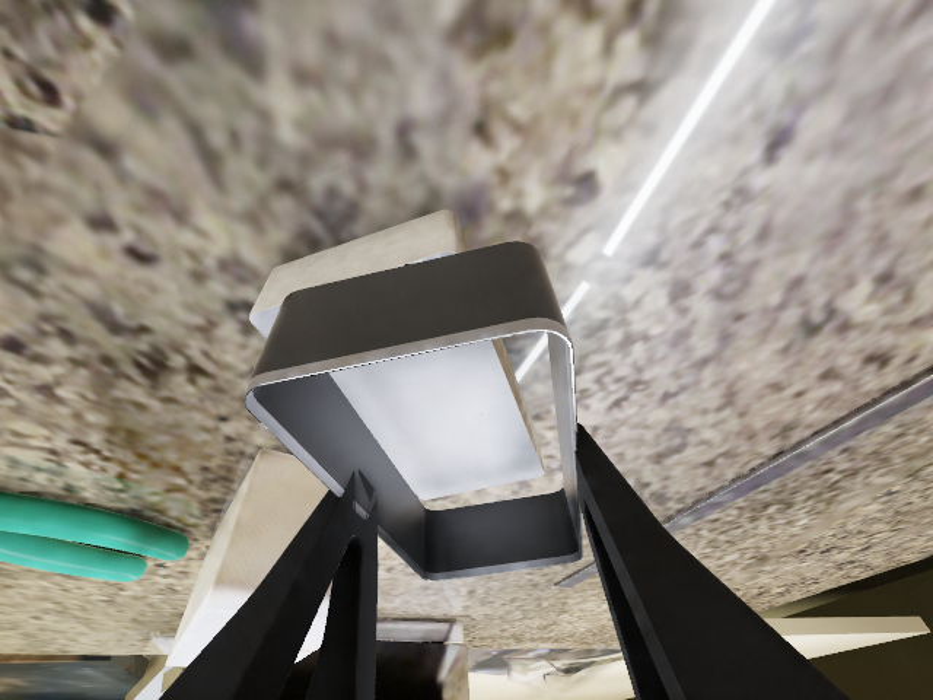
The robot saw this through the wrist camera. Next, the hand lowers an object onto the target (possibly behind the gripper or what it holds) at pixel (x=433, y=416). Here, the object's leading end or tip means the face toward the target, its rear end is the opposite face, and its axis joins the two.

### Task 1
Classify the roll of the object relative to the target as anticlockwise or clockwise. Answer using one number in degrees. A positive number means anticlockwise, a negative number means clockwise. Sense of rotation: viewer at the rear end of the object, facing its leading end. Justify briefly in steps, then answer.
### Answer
Across its leading end, its midline runs from (373, 439) to (558, 406)
Matched to the target, that would run from (377, 443) to (557, 400)
So it's rolled about 5° clockwise
Answer: -5
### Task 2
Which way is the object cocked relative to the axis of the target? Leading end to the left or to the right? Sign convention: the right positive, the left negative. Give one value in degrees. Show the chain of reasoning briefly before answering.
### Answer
Leading end at (463, 423)
20 mm back along its center line: (467, 492)
If it were straight, that would be at (467, 492)
The difference has a component of 0.2 px to the right
At about 4.18 px/mm, that's 0.2 / 4.18 = 0.0 mm
Its rear end leans asin(0.0 / 20) = 0° that way
Answer: 0
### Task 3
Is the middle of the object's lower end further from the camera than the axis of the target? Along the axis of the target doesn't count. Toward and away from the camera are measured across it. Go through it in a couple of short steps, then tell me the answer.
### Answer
Leading end at (463, 423), target at (433, 416)
Gap along the axis ≈ 6.9 mm
Pushed straight on, it lands at (462, 403)
Its miss has a component of 12.1 px nearer to the camera
Scale that way ≈ 2.07 px/mm
Offset = 12.1 / 2.07 = 5.8 mm
Answer: no
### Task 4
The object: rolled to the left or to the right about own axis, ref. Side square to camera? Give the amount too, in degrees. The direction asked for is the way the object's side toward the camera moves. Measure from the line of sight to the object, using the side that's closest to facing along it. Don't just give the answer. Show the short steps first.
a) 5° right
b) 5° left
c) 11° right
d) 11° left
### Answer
Across its leading end, its midline runs from (373, 439) to (558, 406)
Square to the camera, that would run from (368, 429) to (557, 416)
So it's rolled about 11° to the left
Answer: d
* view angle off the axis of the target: 54°
